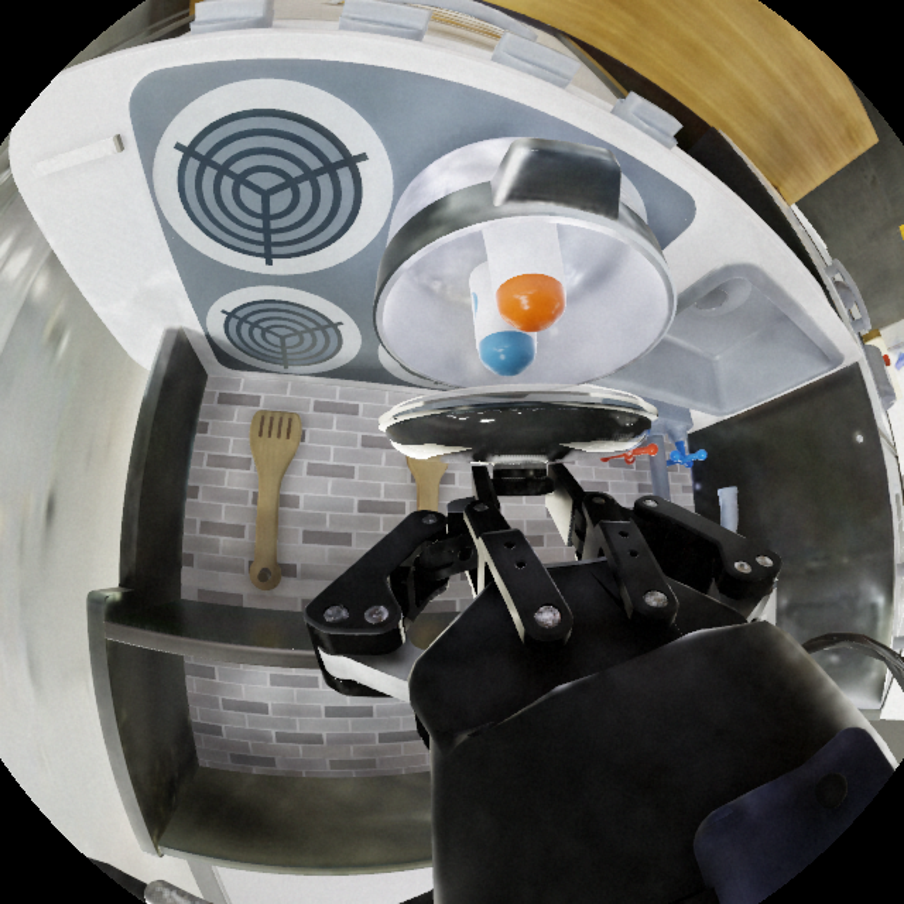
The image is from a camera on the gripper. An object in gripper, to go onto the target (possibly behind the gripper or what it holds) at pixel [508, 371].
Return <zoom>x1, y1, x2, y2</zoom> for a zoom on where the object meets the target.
<zoom>290, 190, 740, 640</zoom>
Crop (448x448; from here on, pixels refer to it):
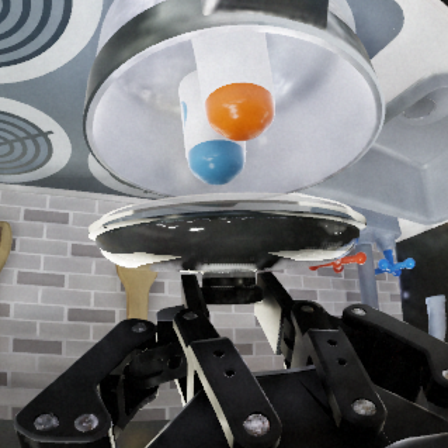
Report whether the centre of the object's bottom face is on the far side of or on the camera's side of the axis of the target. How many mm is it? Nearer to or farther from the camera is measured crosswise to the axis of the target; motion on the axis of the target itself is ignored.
camera's side, 1.9 mm
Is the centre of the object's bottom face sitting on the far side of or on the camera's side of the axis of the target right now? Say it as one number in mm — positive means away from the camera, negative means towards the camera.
-1.9
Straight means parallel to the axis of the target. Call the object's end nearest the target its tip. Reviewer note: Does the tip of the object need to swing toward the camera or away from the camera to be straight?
The tip needs to swing 11° away from the camera.
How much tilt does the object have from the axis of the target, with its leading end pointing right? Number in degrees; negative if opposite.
1
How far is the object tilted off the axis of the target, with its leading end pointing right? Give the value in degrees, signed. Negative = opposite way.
1
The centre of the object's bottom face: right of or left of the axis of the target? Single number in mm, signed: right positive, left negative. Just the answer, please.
2.9
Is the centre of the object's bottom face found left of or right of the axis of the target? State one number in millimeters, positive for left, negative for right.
-2.9
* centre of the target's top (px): (217, 180)
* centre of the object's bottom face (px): (227, 224)
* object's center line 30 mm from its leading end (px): (229, 292)
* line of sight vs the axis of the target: 63 degrees
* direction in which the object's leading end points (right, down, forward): [-0.01, -1.00, 0.08]
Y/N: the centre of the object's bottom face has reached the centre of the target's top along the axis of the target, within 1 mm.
no
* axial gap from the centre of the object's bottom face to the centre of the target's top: 23.3 mm
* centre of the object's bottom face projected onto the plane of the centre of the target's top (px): (223, 178)
